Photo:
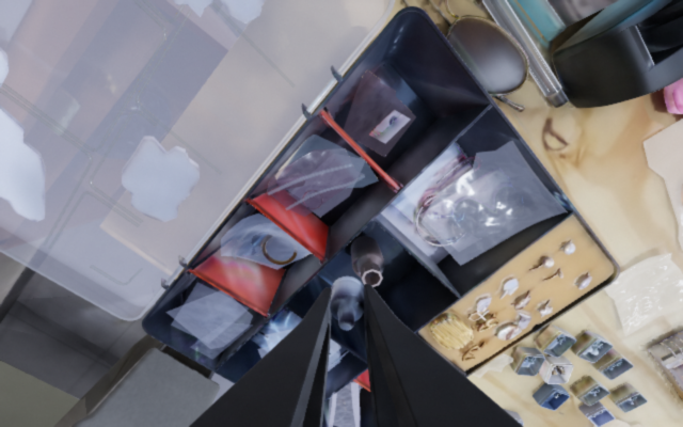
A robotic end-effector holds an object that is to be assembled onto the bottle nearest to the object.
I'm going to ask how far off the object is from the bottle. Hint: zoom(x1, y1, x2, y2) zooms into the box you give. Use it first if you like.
zoom(290, 190, 440, 340)
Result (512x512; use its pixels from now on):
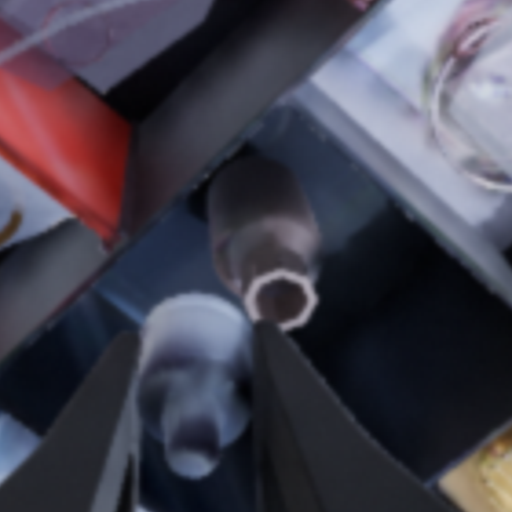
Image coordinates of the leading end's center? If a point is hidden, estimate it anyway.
(198, 342)
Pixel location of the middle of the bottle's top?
(280, 301)
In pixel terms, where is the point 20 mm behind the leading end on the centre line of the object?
(193, 449)
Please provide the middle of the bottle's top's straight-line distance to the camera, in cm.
13.9 cm
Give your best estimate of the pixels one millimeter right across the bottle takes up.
5.7
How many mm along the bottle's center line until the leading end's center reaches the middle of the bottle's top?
22.0 mm
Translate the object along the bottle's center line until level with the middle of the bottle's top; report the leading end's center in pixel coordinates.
(193, 259)
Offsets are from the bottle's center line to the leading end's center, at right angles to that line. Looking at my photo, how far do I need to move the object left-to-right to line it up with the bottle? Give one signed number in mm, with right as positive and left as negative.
+13.8 mm
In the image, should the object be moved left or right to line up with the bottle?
Right
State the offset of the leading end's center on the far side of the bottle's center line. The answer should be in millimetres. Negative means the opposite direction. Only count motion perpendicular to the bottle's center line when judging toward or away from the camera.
-10.8
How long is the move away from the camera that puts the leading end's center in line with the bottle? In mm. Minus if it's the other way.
10.8
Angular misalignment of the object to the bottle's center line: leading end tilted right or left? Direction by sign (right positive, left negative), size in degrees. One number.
3.5
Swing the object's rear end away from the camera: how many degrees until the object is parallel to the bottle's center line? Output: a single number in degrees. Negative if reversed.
1.3
